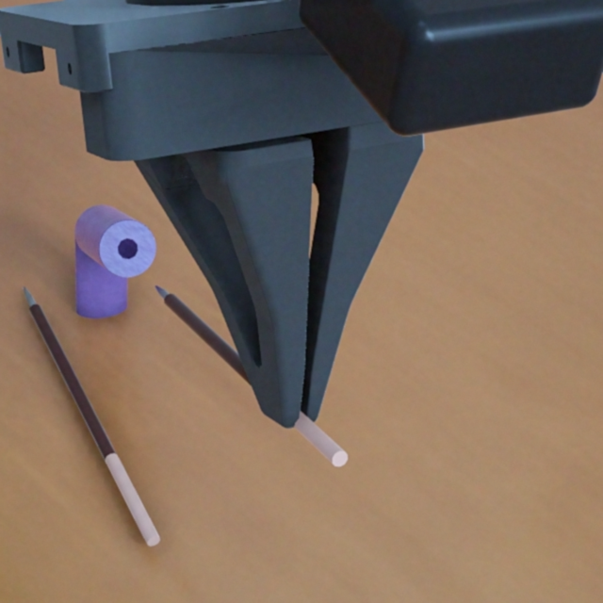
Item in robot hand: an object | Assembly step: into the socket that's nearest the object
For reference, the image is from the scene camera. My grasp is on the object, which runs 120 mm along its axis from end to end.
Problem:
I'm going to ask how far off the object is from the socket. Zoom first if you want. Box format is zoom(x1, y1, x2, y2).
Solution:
zoom(80, 210, 200, 330)
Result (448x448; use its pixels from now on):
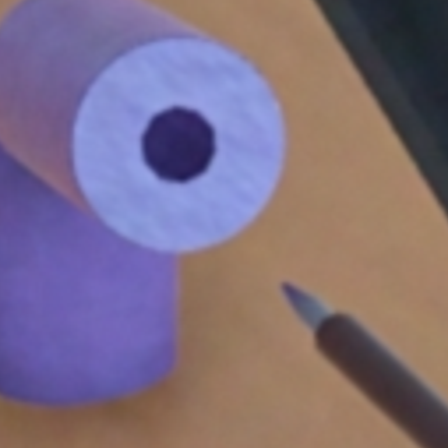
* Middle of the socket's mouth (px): (178, 145)
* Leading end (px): (283, 284)
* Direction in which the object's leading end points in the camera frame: [-0.42, -0.33, 0.84]
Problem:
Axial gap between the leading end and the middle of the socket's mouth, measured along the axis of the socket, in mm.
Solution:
Unclear from nearly end-on: about 9 to 58 mm. A side view would help.
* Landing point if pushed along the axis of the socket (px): (235, 251)
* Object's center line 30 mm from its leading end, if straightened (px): (372, 348)
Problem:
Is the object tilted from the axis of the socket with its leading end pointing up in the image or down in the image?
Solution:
Up
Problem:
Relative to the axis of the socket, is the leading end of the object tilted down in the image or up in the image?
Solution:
Up
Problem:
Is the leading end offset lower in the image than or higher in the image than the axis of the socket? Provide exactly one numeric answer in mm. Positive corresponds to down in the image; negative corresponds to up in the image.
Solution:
9
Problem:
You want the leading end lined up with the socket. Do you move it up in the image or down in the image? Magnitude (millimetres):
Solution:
Up, 9 mm
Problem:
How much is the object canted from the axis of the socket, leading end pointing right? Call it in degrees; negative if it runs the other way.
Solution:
-8
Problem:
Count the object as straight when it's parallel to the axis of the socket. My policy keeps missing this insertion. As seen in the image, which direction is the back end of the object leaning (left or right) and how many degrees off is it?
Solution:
Right, 8 degrees
